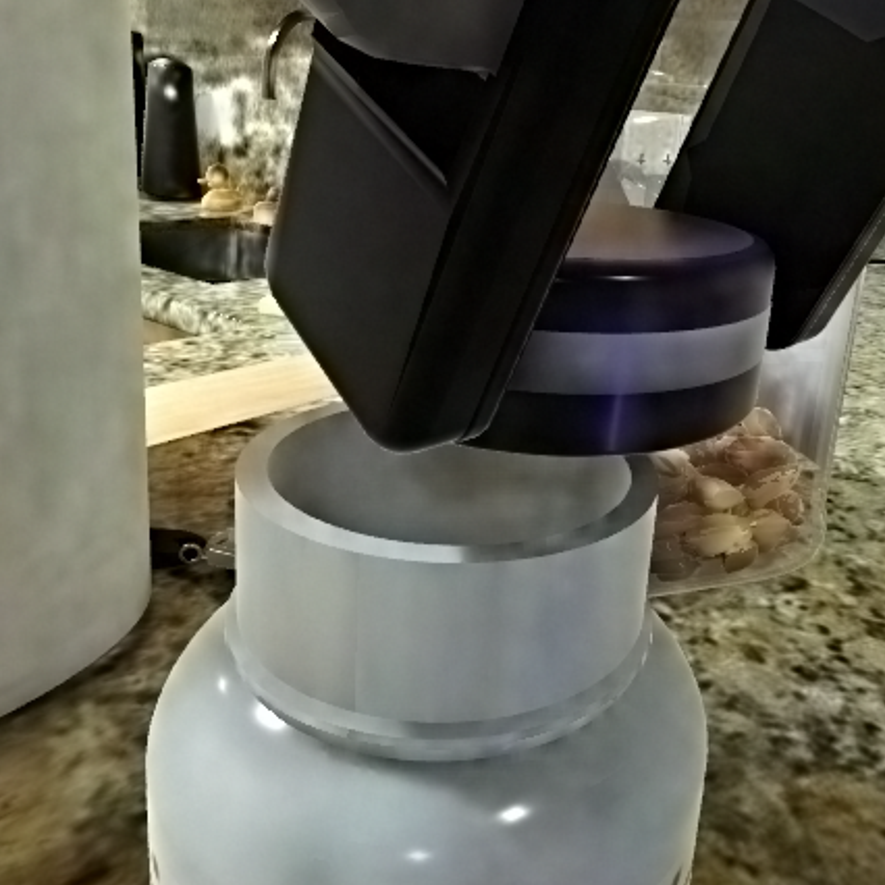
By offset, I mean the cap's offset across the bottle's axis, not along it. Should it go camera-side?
Yes.
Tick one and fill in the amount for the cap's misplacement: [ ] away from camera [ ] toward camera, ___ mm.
Away from camera, 8.3 mm
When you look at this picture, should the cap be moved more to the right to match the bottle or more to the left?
left
